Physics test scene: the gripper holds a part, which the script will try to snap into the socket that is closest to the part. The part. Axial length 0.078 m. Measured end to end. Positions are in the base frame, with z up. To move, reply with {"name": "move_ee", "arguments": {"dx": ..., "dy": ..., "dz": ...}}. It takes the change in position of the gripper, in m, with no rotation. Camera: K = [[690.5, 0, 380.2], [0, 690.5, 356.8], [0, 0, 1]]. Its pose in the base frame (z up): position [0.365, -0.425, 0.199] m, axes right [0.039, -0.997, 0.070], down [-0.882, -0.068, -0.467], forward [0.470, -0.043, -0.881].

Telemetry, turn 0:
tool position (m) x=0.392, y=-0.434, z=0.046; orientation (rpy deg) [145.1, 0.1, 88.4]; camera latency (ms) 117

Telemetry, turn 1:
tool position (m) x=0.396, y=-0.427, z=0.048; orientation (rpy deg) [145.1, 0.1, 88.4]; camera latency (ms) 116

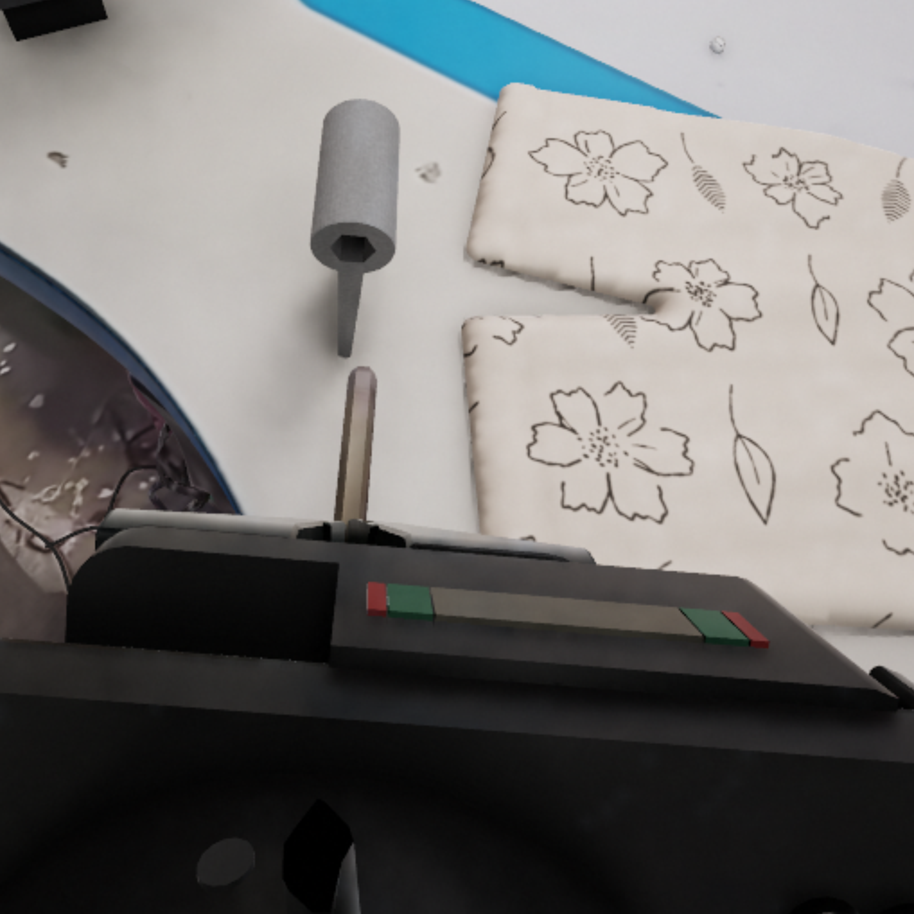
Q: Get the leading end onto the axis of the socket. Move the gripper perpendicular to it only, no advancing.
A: {"name": "move_ee", "arguments": {"dx": 0.000, "dy": 0.004, "dz": 0.002}}
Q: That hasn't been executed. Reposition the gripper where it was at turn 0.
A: {"name": "move_ee", "arguments": {"dx": -0.004, "dy": -0.007, "dz": -0.002}}
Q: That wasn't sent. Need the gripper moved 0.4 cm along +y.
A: {"name": "move_ee", "arguments": {"dx": 0.000, "dy": 0.004, "dz": 0.000}}
